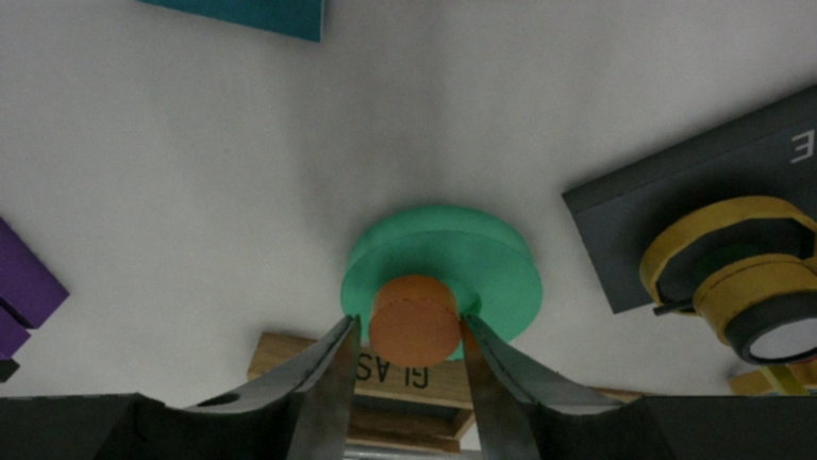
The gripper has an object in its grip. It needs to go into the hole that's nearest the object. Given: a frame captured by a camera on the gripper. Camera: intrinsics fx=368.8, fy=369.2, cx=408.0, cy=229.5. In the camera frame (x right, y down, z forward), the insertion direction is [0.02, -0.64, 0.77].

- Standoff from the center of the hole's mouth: 8.3 mm
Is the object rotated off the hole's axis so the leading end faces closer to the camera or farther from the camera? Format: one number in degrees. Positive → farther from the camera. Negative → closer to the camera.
+11
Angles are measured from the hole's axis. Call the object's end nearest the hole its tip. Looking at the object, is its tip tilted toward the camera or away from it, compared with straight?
away
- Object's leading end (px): (414, 309)
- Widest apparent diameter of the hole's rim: 83 px
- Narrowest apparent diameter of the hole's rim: 52 px
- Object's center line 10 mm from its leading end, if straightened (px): (414, 329)
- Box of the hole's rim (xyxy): [399, 279, 481, 331]
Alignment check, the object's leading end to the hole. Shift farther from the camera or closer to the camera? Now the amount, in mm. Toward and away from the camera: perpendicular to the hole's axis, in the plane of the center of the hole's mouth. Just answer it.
9.2 mm farther
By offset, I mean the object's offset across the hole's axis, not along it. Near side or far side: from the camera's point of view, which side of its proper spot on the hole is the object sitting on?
Near side
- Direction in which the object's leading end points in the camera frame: [0.01, -0.48, 0.88]
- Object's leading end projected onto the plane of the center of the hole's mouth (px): (414, 294)
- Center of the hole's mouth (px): (440, 307)
